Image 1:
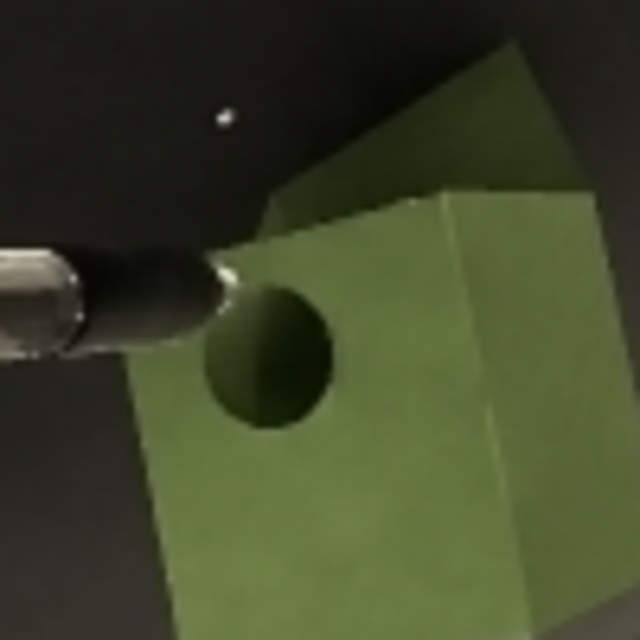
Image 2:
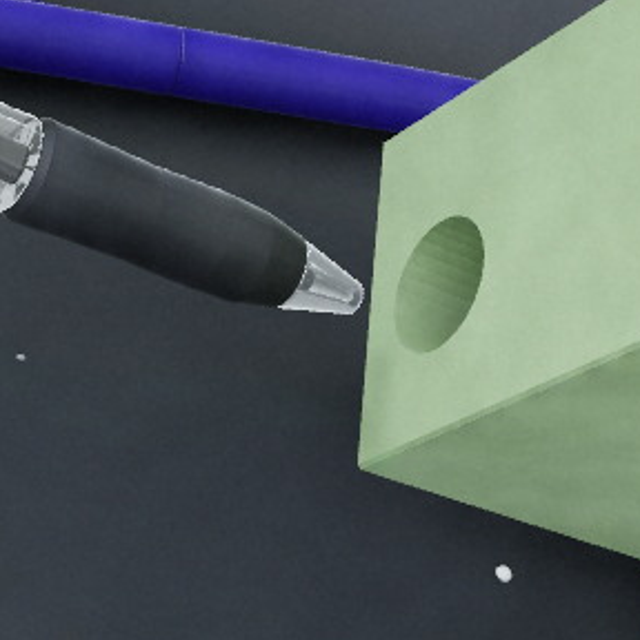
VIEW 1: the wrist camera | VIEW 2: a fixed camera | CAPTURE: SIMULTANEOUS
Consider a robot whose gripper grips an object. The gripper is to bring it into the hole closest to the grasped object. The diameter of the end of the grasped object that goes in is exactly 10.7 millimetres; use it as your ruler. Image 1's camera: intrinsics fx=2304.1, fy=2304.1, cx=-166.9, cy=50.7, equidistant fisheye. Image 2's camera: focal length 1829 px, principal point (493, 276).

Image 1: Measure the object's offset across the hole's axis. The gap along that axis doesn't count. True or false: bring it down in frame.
True

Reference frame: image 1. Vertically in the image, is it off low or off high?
High

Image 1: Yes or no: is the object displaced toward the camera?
No

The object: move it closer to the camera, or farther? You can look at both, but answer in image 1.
Closer

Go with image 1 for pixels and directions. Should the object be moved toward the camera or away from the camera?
toward the camera
